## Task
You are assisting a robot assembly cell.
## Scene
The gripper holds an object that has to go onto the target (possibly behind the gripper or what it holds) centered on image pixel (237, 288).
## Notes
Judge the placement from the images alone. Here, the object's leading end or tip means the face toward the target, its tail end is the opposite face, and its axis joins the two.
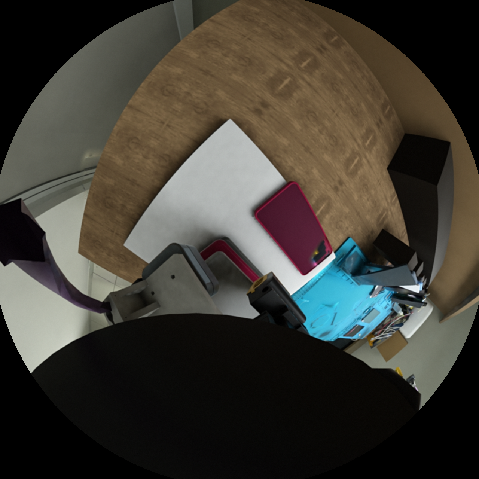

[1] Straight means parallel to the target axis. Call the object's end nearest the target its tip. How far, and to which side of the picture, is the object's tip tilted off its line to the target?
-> 5° to the left
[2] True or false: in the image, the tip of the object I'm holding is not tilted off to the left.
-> False
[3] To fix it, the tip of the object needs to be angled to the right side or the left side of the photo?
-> It needs to be angled to the right side.
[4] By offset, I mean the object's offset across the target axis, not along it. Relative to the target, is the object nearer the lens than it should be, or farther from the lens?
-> Nearer
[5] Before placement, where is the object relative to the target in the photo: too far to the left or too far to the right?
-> It's too far to the left.
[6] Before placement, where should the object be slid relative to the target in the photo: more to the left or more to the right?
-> It should be slid more to the right.
